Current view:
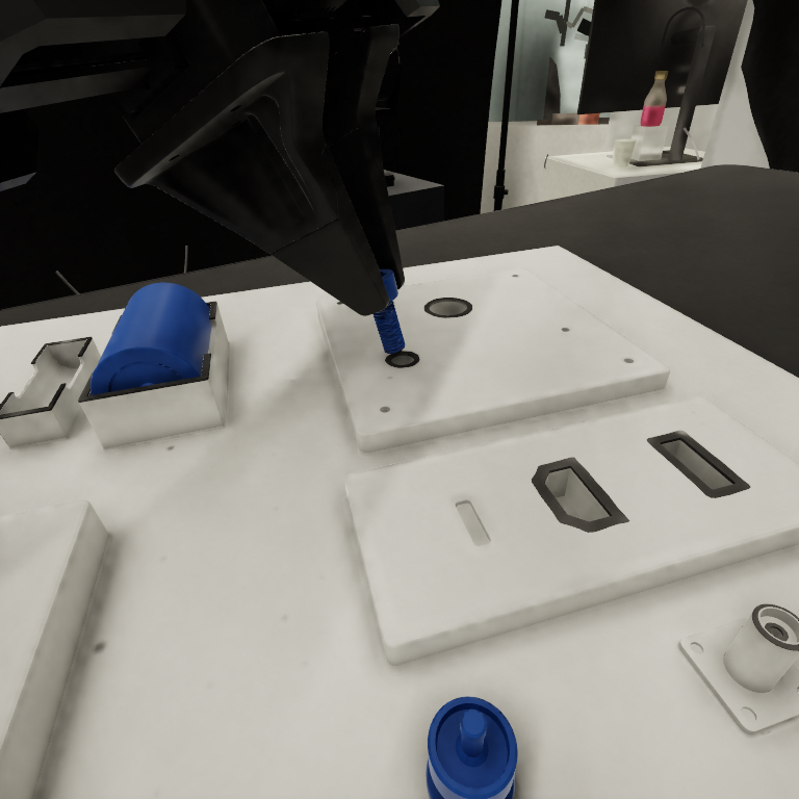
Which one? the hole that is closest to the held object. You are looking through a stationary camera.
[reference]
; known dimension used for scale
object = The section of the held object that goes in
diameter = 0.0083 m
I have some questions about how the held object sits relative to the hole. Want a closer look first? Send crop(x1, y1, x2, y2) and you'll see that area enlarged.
crop(320, 280, 430, 390)
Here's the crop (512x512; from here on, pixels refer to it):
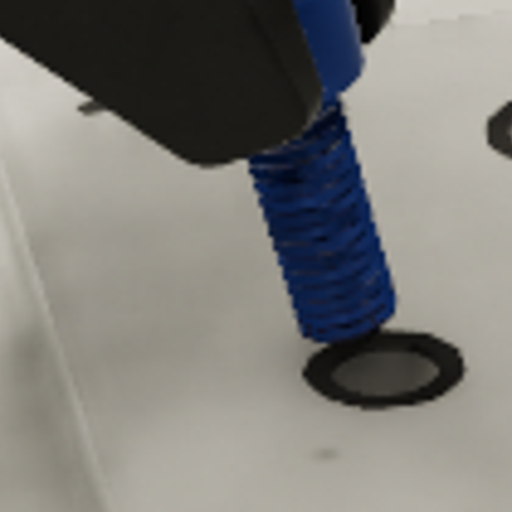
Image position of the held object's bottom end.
[349, 318]
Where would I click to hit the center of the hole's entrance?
[385, 367]
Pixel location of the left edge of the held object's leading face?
[298, 330]
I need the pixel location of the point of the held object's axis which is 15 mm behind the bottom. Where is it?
[302, 151]
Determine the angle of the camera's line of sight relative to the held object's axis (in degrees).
62.2°
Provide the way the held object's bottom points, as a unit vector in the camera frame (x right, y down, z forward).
[0.23, 0.80, 0.56]
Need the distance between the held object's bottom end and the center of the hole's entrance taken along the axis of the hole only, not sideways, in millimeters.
4.6 mm
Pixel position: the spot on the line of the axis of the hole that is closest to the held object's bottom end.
[382, 318]
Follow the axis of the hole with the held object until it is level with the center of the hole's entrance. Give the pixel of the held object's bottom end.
[352, 368]
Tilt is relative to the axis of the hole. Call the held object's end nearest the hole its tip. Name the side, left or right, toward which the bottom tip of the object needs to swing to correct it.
left
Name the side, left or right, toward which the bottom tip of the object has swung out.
right
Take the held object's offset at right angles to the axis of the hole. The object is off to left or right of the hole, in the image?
Left
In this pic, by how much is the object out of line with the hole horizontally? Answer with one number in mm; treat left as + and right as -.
+2.6 mm
